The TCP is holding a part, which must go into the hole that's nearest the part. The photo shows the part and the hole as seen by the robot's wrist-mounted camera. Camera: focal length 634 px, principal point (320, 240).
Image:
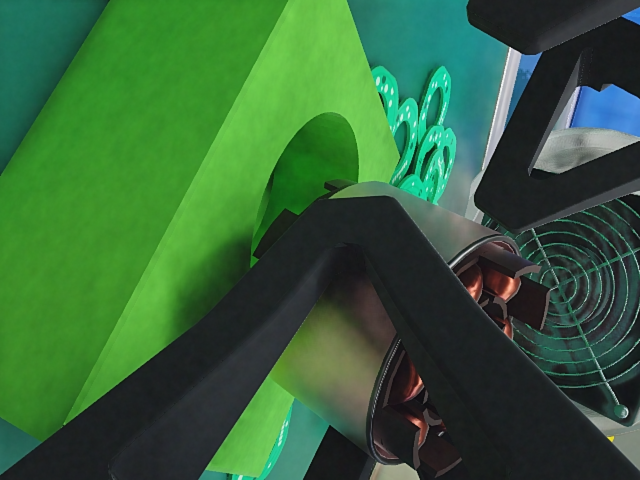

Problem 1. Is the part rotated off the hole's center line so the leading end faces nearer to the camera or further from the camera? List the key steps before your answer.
Leading end at (315, 271)
10 mm back along its center line: (351, 293)
If it were straight, that would be at (358, 286)
The difference has a component of 3.5 px nearer to the camera
At about 1.68 px/mm, that's 3.5 / 1.68 = 2.1 mm
Its rear end leans asin(2.1 / 10) = 12° that way, so its leading end points further from the camera
Answer: further
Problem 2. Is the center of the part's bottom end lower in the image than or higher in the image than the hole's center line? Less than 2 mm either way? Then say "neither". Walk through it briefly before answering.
Leading end at (315, 271), hole at (311, 217)
Gap along the axis ≈ 7.9 mm
Pushed straight in, it lands at (283, 260)
Its miss has a component of 49.3 px toward the bottom of the picture
Scale that way ≈ 4.61 px/mm
Offset = 49.3 / 4.61 = 10.7 mm
Answer: lower
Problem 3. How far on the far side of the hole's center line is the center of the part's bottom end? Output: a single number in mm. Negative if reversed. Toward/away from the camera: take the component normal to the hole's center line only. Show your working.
Leading end at (315, 271), hole at (311, 217)
Gap along the axis ≈ 7.9 mm
Pushed straight in, it lands at (283, 260)
Its miss has a component of 13.4 px nearer to the camera
Scale that way ≈ 2.0 px/mm
Offset = 13.4 / 2.0 = 6.7 mm
Answer: -6.7
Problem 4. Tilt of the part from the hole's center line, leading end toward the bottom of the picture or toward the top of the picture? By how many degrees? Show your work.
Leading end at (315, 271)
10 mm back along its center line: (351, 293)
If it were straight, that would be at (358, 286)
The difference has a component of 7.8 px toward the bottom of the picture
At about 5.03 px/mm, that's 7.8 / 5.03 = 1.6 mm
Its rear end leans asin(1.6 / 10) = 9° that way, so its leading end points toward the top of the picture
Answer: 9° up
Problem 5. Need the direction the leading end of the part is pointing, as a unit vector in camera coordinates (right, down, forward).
[-0.71, -0.39, 0.58]
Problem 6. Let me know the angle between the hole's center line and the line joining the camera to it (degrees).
65
